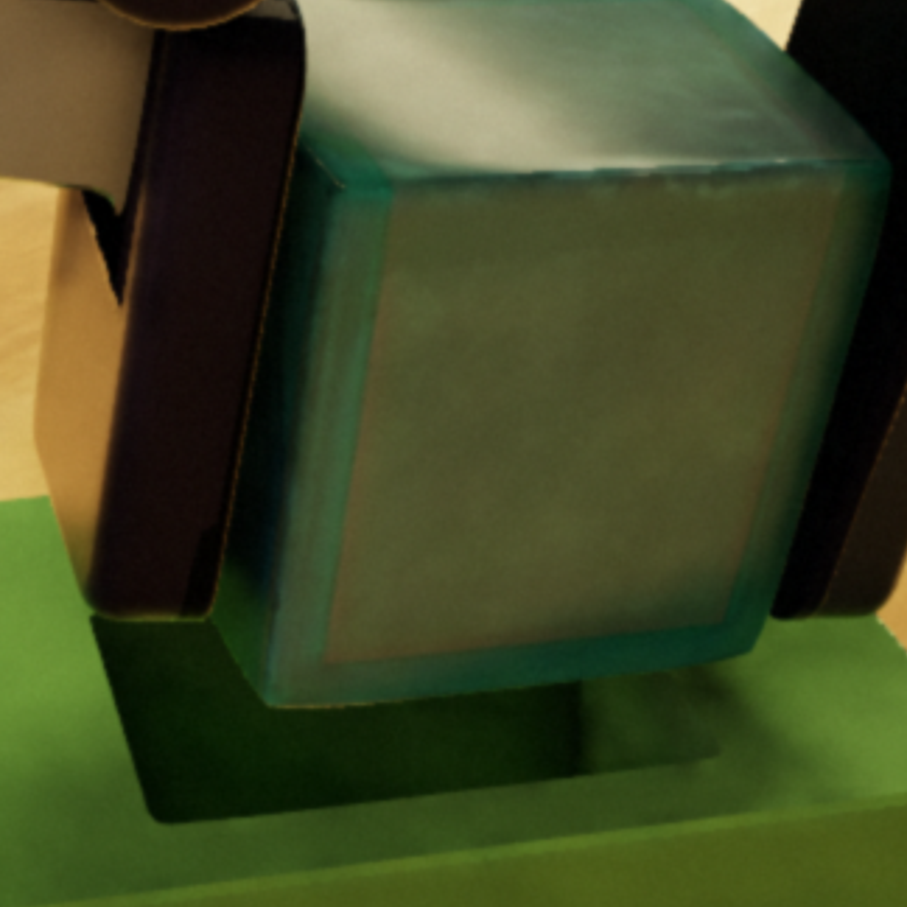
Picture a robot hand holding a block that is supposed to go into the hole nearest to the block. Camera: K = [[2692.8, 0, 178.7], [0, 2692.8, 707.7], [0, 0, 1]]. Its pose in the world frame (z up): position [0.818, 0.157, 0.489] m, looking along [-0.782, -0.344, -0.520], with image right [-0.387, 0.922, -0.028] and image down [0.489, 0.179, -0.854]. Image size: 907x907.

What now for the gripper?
Swing the block's top 9° to the left and 7° away from the viewer, pivoting on its bottom. Twist it 9° clockwise, as seen from its top. Shift the block 2.8 mm to the left and 2.1 mm toward the viewer. Then guide it straight in.
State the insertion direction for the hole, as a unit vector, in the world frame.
[0.00, 0.00, -1.00]
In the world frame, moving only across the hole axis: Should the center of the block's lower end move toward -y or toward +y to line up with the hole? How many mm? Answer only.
2.0 mm -y
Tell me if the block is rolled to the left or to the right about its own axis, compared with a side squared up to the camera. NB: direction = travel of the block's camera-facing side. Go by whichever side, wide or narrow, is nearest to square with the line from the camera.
Right
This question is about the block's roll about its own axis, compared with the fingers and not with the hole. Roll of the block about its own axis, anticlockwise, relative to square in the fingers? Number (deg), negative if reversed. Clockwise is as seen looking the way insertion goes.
+9
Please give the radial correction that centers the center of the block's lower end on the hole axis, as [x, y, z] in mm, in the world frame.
[2.9, -2.0, 0.0]
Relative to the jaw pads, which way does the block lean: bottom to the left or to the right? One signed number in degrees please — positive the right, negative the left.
+1
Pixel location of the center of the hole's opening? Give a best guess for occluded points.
(389, 681)
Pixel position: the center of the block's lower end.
(435, 572)
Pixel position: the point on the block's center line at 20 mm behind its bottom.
(496, 295)
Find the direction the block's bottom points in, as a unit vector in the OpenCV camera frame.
[-0.12, 0.78, 0.62]
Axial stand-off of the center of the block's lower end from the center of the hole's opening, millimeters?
6.8 mm
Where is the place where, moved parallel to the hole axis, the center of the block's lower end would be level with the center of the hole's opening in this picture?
(433, 665)
